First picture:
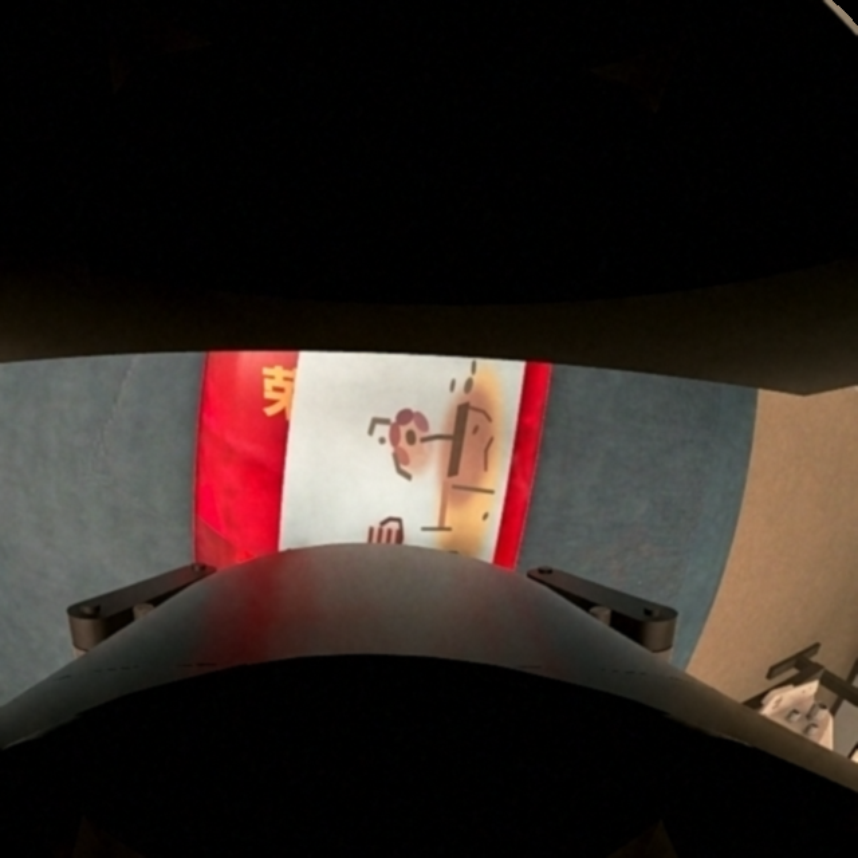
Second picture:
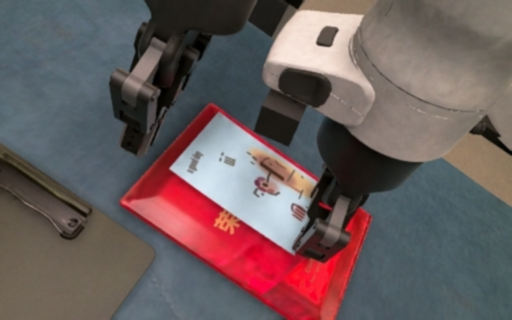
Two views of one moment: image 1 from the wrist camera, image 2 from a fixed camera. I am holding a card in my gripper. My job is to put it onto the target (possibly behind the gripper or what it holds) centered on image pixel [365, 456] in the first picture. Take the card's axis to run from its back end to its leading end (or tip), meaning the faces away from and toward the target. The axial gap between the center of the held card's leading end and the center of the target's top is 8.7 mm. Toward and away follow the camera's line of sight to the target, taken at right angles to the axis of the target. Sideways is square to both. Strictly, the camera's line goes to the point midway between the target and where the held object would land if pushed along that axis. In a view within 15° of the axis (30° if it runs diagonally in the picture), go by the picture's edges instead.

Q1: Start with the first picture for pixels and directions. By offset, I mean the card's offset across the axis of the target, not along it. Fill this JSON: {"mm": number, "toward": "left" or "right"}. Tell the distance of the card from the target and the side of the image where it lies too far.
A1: {"mm": 15.0, "toward": "right"}
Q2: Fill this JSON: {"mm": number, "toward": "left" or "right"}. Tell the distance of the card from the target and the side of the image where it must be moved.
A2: {"mm": 15.0, "toward": "left"}
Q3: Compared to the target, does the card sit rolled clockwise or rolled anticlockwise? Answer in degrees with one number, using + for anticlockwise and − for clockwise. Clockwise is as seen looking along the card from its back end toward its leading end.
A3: 0
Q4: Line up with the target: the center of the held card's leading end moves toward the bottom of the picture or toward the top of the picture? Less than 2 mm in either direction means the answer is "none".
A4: Down
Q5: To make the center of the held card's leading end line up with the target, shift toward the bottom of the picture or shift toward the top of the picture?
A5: Down
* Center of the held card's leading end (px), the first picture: (402, 447)
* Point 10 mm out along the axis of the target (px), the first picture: (365, 460)
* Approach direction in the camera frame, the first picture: [-0.15, -0.08, 0.99]
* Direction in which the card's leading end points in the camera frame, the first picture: [-0.14, -0.07, 0.99]
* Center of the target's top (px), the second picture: (263, 207)
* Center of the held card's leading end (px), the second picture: (267, 189)
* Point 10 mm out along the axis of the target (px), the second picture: (267, 203)
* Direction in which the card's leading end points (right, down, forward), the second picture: [-0.35, 0.50, 0.79]
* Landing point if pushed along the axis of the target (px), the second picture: (264, 193)
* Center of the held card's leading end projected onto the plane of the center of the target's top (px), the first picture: (400, 445)
